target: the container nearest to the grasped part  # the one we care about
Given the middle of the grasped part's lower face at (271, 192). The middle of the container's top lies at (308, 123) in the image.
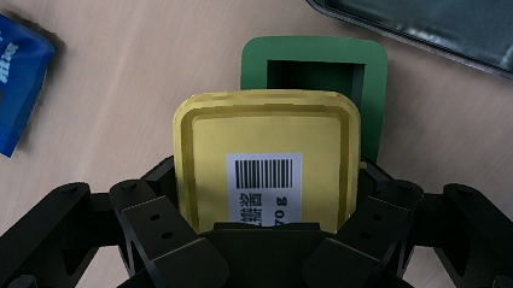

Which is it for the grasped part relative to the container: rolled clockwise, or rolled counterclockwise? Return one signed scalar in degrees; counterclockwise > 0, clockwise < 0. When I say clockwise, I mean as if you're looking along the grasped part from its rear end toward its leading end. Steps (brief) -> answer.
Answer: Across its leading end, its midline runs from (179, 194) to (363, 191)
Matched to the container, that would run from (179, 193) to (363, 192)
So it's rolled about 1° counterclockwise
Final answer: 1

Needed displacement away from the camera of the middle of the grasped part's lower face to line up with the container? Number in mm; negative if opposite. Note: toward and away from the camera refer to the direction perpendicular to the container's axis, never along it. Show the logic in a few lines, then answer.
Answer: Leading end at (271, 192), container at (308, 123)
Gap along the axis ≈ 31.3 mm
Pushed straight on, it lands at (281, 161)
Its miss has a component of 42.8 px away from the camera
Scale that way ≈ 1.84 px/mm
Offset = 42.8 / 1.84 = 23.3 mm
Final answer: -23.3

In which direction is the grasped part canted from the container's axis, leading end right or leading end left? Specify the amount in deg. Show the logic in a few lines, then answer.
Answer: Leading end at (271, 192)
10 mm back along its center line: (272, 206)
If it were straight, that would be at (267, 206)
The difference has a component of 4.6 px right
At about 2.58 px/mm, that's 4.6 / 2.58 = 1.8 mm
Its rear end leans asin(1.8 / 10) = 10° that way, so its leading end points left
Final answer: Left, 10°
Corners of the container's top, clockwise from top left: (237, 34), (392, 35), (373, 205), (242, 193)
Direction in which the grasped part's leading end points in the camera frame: [-0.02, -0.28, 0.96]
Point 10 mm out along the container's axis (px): (307, 130)
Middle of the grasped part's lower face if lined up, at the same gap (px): (304, 148)
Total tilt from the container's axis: 11°
